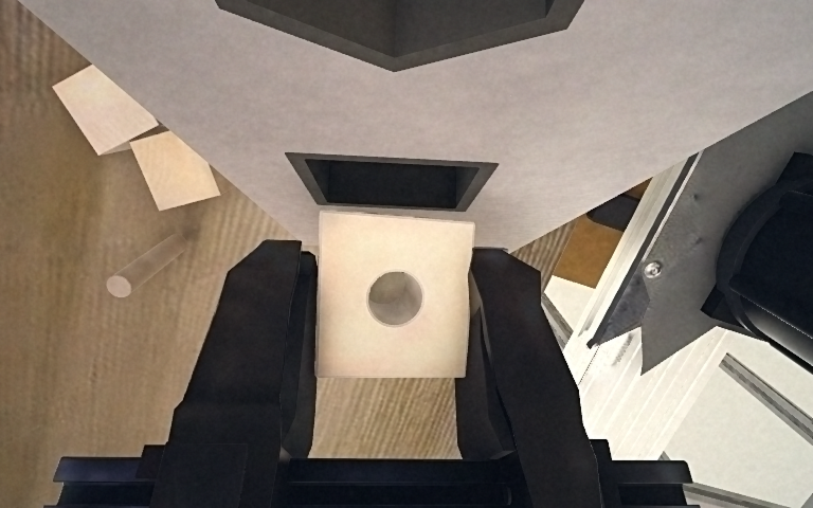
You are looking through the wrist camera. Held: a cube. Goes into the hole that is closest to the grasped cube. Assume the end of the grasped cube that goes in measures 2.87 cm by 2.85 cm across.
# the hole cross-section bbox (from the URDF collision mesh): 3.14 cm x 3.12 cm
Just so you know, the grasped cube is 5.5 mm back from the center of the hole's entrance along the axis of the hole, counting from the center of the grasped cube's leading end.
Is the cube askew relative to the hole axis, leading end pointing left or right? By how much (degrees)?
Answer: Right, 1 degree
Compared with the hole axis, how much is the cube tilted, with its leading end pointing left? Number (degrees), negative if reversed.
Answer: -1
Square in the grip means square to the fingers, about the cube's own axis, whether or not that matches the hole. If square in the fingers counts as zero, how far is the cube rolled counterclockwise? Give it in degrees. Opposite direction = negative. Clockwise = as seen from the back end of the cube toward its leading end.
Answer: -6
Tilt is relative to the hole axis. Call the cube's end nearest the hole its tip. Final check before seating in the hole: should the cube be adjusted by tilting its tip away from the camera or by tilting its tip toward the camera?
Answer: It should be adjusted by tilting its tip 13° away from the camera.
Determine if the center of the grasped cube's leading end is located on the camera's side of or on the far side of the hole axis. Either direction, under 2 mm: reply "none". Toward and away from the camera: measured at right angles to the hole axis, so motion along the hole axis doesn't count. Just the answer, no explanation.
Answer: none
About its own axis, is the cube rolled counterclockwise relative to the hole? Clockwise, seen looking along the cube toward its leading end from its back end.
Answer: No
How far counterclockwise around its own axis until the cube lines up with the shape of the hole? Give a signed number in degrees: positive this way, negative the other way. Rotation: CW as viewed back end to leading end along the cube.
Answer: 8
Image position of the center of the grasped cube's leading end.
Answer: (389, 212)
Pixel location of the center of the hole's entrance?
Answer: (392, 187)
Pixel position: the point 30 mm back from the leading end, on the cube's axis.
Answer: (381, 352)
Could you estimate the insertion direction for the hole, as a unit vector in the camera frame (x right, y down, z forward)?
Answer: [0.04, -0.99, 0.14]
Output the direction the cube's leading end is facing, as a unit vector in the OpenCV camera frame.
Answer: [0.06, -0.99, -0.09]
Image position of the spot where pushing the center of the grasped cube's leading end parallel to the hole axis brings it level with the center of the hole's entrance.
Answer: (390, 187)
